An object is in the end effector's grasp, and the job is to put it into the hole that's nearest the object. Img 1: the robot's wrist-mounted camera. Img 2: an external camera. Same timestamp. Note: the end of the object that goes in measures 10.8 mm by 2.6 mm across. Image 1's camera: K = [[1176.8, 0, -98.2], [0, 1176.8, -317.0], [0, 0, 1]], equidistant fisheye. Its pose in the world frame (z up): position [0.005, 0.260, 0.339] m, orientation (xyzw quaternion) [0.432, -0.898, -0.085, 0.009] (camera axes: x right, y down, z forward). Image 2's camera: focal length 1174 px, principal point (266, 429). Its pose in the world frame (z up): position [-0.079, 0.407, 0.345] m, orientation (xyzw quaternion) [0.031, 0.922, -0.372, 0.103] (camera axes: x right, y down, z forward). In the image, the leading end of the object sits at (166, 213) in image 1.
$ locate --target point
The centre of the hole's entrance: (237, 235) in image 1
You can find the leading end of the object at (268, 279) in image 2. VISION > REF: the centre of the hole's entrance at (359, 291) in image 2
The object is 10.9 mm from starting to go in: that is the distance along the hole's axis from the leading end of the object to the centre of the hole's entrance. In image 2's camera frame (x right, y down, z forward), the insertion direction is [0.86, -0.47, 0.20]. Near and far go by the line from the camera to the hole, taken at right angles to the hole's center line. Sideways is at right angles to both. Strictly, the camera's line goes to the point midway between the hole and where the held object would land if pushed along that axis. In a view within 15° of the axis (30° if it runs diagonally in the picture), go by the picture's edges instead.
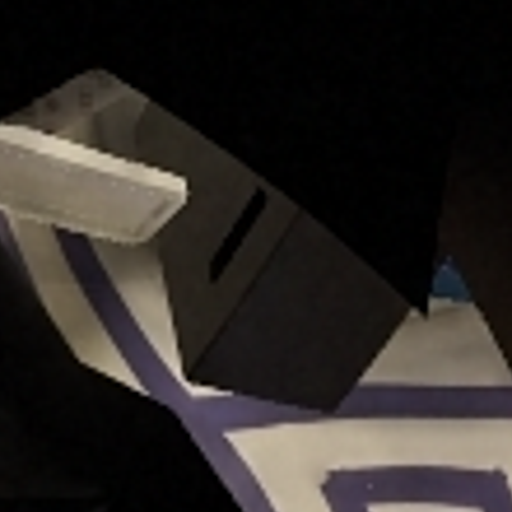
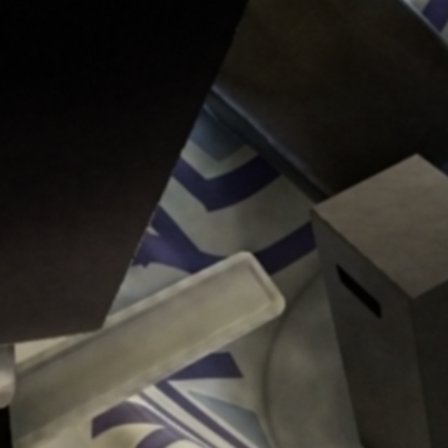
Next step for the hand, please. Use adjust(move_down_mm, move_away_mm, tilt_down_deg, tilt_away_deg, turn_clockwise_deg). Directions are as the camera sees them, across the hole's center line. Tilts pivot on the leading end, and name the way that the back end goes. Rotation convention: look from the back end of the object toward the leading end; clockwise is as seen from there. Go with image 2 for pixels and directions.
adjust(7.1, 1.2, -1, 0, -23)
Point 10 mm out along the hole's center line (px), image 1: (148, 209)
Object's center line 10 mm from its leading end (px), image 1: (66, 183)
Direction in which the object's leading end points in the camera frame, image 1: [0.93, 0.36, 0.00]
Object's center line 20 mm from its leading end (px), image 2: (137, 350)
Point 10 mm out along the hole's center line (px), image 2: (296, 325)
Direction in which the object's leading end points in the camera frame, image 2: [0.85, -0.48, 0.20]
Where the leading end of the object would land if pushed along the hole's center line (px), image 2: (337, 243)
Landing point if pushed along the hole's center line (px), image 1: (267, 242)
